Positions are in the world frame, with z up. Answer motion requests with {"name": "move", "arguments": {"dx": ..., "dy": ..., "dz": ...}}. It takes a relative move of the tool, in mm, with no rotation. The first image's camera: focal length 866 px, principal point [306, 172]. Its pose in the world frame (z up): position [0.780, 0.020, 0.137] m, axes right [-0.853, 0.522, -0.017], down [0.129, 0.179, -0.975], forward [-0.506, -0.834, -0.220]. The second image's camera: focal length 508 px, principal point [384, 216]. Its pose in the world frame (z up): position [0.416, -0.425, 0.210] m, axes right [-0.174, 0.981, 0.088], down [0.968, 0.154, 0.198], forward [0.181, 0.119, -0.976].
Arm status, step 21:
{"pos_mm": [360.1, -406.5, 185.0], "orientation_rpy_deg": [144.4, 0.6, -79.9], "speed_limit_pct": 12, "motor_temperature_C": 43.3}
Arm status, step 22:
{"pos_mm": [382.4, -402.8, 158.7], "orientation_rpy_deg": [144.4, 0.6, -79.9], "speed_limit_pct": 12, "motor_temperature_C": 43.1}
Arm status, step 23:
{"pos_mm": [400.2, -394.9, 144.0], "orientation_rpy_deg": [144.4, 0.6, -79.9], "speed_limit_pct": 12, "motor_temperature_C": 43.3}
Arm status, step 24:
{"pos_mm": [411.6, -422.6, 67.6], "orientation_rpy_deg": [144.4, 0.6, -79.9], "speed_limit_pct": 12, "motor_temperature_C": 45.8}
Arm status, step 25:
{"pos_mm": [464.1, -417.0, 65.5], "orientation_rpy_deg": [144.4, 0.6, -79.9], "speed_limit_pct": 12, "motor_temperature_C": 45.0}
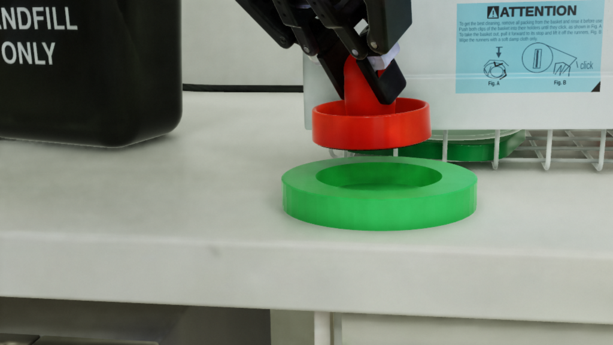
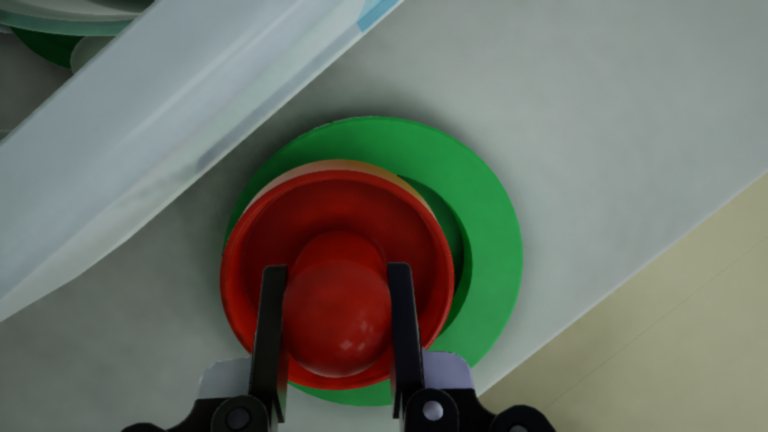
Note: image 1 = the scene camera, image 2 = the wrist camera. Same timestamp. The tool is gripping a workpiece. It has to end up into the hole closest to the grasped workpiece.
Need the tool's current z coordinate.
65.5

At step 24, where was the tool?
[411.6, -422.6, 67.6]
